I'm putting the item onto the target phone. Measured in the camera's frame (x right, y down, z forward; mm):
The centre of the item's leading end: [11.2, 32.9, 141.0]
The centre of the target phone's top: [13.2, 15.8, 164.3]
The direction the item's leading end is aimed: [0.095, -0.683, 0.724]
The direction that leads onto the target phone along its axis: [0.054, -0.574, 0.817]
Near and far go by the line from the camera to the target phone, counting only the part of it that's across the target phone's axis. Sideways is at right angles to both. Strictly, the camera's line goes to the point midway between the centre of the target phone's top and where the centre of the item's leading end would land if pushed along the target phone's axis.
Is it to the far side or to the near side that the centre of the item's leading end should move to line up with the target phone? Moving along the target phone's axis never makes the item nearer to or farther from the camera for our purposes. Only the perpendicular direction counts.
near side

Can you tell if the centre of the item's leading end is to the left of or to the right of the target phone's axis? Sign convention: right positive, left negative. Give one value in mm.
-0.4

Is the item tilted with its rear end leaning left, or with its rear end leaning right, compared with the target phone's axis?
left

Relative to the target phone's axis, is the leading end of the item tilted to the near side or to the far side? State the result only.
near side
